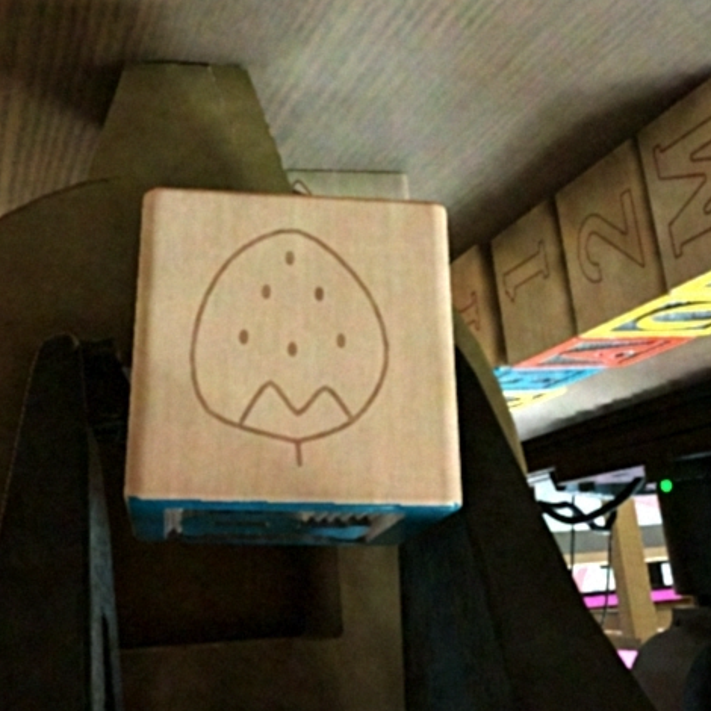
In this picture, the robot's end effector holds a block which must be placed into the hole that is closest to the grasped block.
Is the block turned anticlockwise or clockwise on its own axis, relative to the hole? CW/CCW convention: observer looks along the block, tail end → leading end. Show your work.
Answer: Across its leading end, its midline runs from (141, 409) to (395, 416)
Matched to the hole, that would run from (141, 418) to (394, 407)
So it's rolled about 4° clockwise
Final answer: clockwise
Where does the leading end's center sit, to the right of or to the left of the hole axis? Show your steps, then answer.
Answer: Leading end at (269, 412), hole at (202, 501)
Gap along the axis ≈ 12.0 mm
Pushed straight in, it lands at (248, 429)
Its miss has a component of 43.9 px to the right
Scale that way ≈ 7.79 px/mm
Offset = 43.9 / 7.79 = 5.6 mm
Final answer: right
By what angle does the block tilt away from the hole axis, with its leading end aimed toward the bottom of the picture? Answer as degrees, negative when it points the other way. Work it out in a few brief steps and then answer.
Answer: Leading end at (269, 412)
20 mm back along its center line: (287, 367)
If it were straight, that would be at (315, 378)
The difference has a component of 9.9 px toward the top of the picture
At about 9.75 px/mm, that's 9.9 / 9.75 = 1.0 mm
Its tail end leans asin(1.0 / 20) = 3° that way, so its leading end points toward the bottom of the picture
Final answer: 3
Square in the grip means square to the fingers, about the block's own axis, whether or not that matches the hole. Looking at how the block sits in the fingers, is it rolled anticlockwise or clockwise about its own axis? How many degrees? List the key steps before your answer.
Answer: Across its leading end, its midline runs from (141, 409) to (395, 416)
Square in the fingers, that would run from (141, 410) to (395, 414)
So it's rolled about 1° clockwise
Final answer: 1° clockwise
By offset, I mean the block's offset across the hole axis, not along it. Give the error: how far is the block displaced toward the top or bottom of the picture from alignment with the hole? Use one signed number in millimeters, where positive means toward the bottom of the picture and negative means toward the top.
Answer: -9.2 mm
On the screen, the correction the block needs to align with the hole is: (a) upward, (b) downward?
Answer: (b) downward
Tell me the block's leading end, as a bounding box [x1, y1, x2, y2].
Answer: [133, 287, 399, 547]
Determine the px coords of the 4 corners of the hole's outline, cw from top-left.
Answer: (63, 367), (324, 366), (343, 638), (61, 659)
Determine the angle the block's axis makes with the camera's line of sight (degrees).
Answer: 14
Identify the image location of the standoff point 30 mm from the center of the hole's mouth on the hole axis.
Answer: (255, 471)
